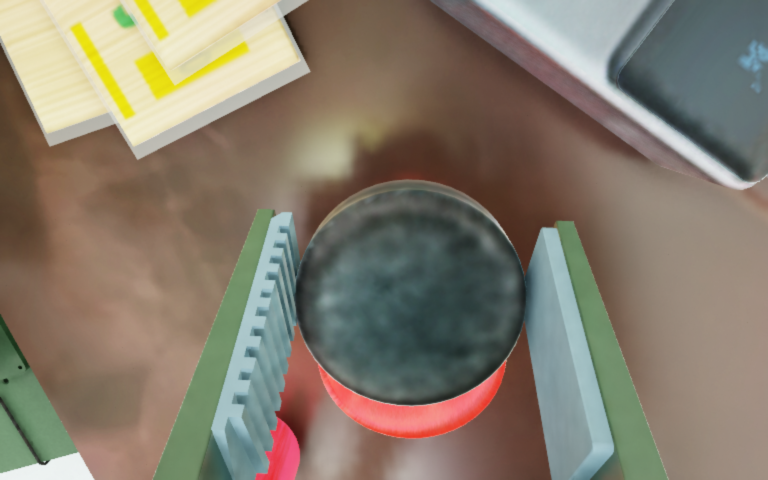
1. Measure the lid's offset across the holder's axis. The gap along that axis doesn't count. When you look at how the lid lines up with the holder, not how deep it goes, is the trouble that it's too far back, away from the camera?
No
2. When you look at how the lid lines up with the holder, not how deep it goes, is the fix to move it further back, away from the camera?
Yes
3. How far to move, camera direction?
23.2 mm away from the camera.
